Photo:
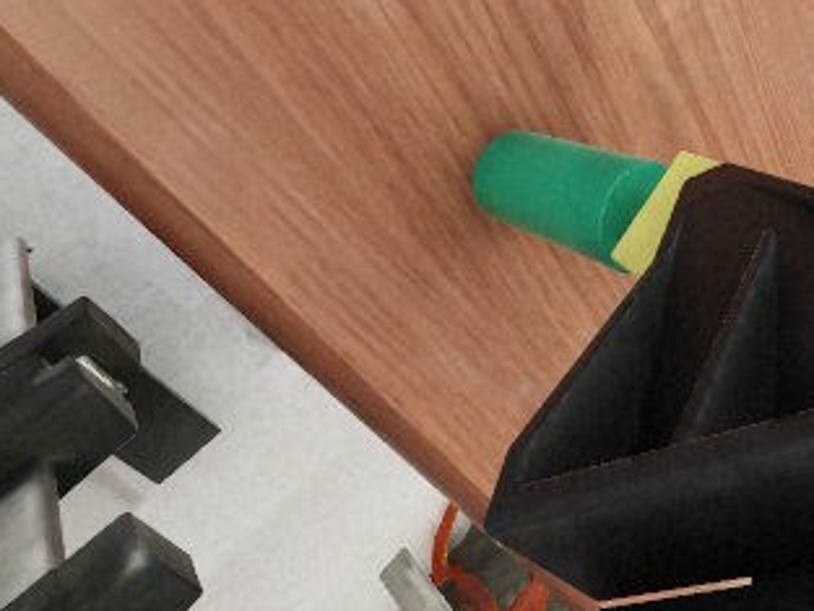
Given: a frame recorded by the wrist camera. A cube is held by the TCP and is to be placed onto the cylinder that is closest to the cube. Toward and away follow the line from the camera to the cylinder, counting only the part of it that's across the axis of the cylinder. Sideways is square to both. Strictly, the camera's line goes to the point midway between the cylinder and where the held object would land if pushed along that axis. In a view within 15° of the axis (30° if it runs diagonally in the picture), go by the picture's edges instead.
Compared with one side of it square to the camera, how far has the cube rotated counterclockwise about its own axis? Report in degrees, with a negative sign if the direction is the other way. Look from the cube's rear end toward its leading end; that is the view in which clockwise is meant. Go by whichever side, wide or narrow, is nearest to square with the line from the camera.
-6

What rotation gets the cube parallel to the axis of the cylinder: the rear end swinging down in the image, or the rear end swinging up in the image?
up

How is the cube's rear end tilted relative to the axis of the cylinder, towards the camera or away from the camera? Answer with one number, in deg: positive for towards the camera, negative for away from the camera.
15

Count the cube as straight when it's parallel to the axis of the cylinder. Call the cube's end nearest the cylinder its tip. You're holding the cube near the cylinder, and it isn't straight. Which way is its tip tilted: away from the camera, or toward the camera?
away

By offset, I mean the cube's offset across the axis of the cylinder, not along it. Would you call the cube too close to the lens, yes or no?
No

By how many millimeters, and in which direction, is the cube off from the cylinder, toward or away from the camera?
2.8 mm away from the camera

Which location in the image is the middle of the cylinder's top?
(645, 218)

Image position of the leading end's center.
(685, 229)

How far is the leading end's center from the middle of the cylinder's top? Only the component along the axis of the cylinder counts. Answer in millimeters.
11.5 mm

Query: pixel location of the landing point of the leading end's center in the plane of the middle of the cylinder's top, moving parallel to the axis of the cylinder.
(653, 219)
